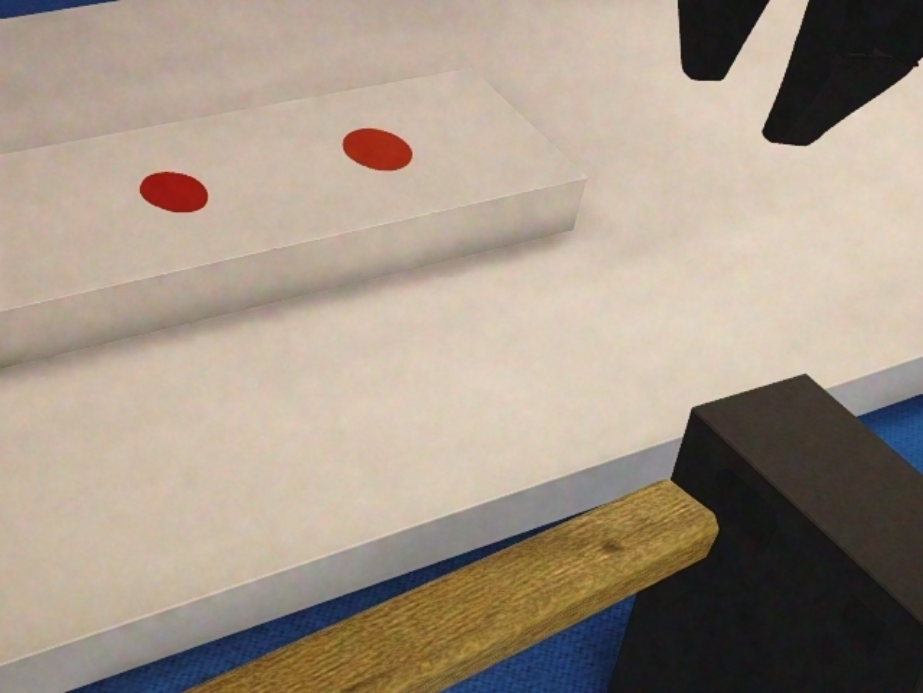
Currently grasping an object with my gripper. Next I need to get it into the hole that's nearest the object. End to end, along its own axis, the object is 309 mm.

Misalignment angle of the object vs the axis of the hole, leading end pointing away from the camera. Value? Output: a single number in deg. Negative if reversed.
+7.8
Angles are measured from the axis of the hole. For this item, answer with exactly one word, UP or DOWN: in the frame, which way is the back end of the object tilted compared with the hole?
DOWN
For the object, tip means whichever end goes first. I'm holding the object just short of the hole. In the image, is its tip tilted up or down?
Up
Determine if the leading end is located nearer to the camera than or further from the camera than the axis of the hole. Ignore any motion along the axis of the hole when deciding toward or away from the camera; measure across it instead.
Further
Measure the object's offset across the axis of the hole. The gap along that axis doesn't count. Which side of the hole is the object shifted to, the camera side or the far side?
The far side, 2.3 mm.
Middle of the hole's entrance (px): (740, 512)
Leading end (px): (684, 517)
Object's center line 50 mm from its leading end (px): (505, 604)
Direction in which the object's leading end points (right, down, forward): [0.70, -0.26, 0.66]
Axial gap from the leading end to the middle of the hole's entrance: 11.7 mm
